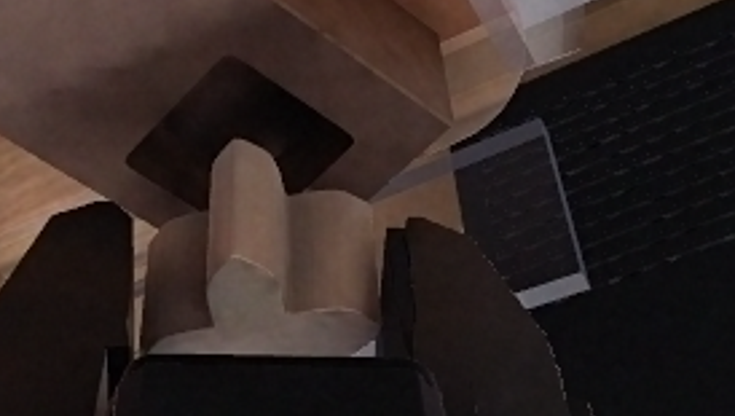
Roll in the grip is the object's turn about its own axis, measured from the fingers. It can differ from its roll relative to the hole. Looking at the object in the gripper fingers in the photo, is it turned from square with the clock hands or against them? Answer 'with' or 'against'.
with
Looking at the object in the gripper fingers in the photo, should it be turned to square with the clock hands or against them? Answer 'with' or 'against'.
against
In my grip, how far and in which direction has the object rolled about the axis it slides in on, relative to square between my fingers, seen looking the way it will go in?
31° clockwise
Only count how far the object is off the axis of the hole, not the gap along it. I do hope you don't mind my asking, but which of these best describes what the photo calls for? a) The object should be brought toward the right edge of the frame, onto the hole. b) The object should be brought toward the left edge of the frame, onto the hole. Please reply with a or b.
b
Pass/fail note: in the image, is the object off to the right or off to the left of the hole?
Off to the right
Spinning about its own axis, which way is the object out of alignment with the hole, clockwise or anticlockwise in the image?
It's out anticlockwise.
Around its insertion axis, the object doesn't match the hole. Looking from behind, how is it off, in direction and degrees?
Counter-clockwise by 7°
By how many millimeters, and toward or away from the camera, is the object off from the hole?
5.7 mm away from the camera.
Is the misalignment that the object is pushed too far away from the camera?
Yes
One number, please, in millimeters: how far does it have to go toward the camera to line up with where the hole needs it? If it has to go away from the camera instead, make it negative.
+5.7 mm
